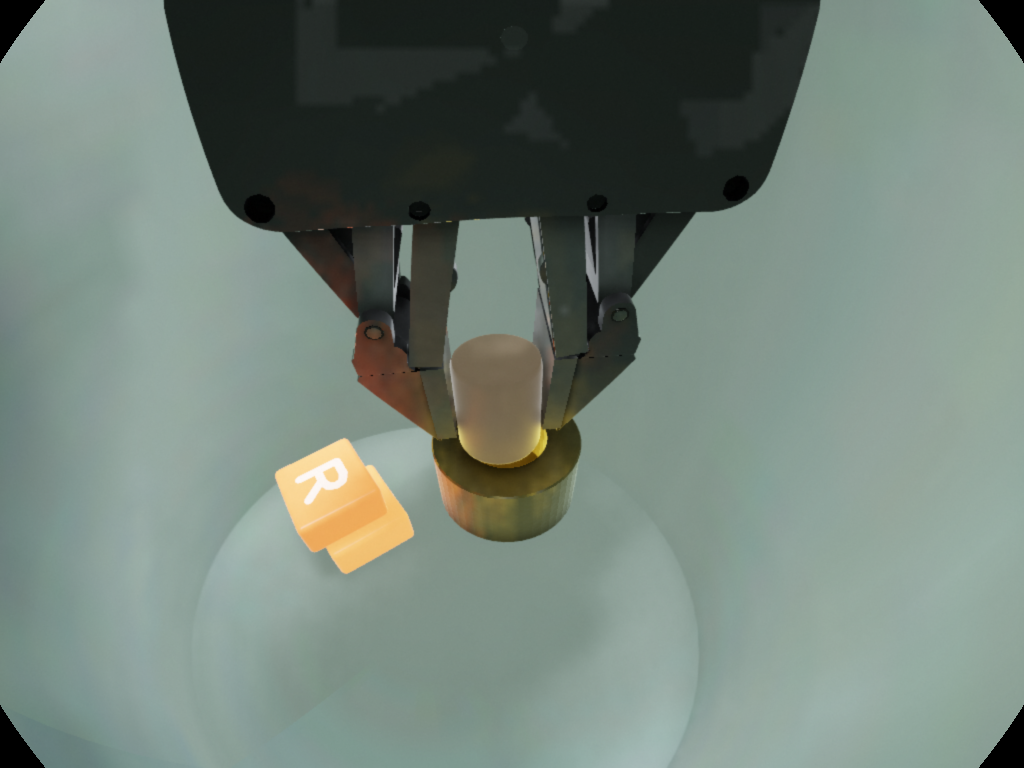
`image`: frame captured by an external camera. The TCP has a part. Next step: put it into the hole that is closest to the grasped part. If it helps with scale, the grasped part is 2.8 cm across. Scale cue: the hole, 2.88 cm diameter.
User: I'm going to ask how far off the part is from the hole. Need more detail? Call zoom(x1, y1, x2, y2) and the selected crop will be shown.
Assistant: zoom(420, 300, 640, 520)
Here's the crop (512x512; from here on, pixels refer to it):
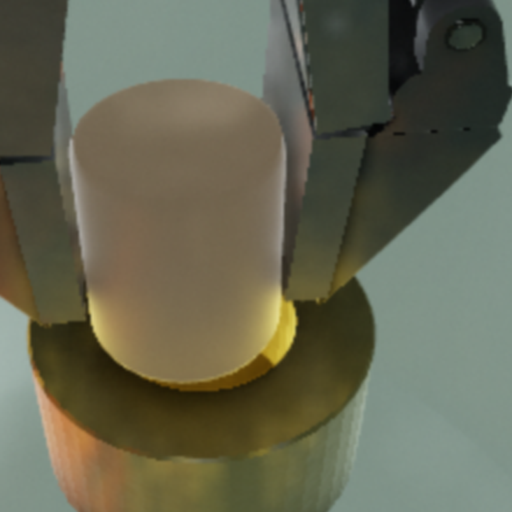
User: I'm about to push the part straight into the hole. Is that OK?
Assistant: Not yet. Move the part 2 mm to the right and 1 mm away from the viewer. Then push it straight in.
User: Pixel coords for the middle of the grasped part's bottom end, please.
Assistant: [185, 317]
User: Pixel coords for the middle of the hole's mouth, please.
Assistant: [201, 318]
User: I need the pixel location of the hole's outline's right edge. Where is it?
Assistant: [295, 315]
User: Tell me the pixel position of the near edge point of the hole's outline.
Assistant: [203, 391]
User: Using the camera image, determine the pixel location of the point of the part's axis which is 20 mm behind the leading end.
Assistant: [181, 214]
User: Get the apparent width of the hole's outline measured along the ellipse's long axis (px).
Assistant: 189
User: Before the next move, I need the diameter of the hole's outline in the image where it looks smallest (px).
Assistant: 136
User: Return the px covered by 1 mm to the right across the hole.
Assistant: 6.6
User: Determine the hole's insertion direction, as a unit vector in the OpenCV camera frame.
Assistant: [0.00, 0.78, 0.63]
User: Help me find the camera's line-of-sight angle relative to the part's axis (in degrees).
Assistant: 44
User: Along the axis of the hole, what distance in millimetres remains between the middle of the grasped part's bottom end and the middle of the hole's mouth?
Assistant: 2 mm
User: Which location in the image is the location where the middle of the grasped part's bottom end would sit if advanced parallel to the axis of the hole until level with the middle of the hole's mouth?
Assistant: [185, 325]
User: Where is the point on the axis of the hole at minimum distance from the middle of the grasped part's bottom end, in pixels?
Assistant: [200, 310]
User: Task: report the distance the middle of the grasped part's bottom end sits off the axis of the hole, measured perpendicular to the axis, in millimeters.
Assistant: 3
